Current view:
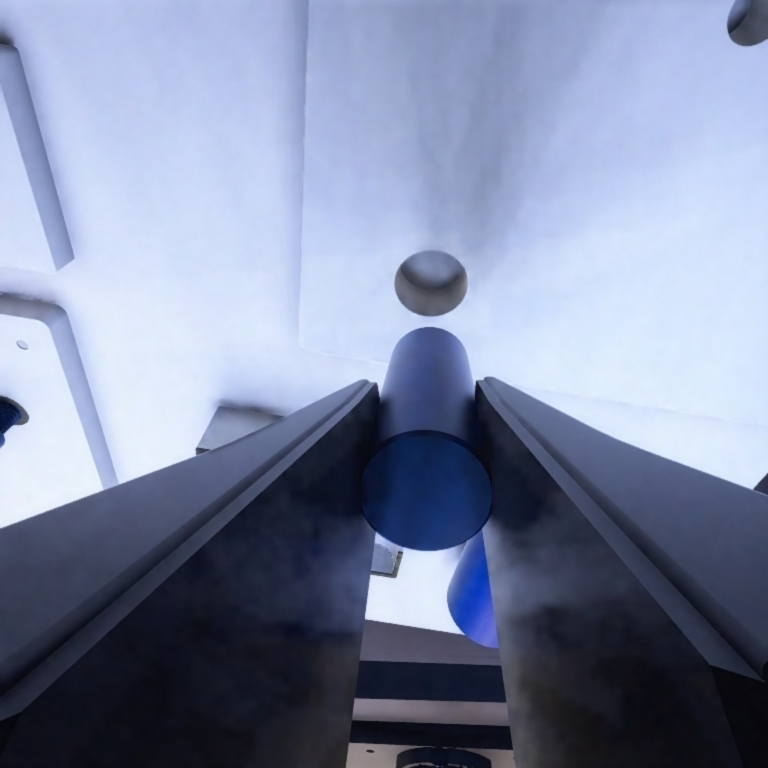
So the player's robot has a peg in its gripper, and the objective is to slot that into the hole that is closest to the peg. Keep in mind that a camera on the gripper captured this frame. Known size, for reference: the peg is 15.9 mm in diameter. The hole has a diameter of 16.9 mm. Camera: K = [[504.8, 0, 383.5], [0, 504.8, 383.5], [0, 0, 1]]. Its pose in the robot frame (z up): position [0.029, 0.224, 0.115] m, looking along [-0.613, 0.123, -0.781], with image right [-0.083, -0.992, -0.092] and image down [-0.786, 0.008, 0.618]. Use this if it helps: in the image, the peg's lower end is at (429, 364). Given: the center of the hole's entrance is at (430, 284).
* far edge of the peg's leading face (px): (427, 400)
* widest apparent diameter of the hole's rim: 72 px
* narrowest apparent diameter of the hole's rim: 65 px
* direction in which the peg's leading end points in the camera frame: [0.09, -0.34, 0.94]
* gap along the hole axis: 24.2 mm
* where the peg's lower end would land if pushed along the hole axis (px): (431, 305)
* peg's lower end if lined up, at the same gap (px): (428, 341)
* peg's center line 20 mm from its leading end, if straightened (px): (426, 431)

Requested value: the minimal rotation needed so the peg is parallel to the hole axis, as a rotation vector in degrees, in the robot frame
[-1, -19, 0]

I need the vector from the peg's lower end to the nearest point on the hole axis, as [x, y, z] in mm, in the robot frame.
[5.6, 0.0, 0.0]

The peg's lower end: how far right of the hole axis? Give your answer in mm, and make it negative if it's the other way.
0.3

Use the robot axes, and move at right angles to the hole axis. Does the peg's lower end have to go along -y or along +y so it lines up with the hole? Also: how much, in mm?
0.0 mm

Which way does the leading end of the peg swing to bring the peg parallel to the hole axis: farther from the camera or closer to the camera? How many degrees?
19° closer

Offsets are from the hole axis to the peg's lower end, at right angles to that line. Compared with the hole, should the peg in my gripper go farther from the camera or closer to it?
It should go closer to the camera.

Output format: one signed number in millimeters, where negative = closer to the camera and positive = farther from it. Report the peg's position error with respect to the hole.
5.5

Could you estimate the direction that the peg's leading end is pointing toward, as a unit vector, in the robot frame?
[-0.32, 0.02, -0.95]

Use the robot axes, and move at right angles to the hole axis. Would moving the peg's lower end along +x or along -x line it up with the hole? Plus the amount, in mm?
5.6 mm +x
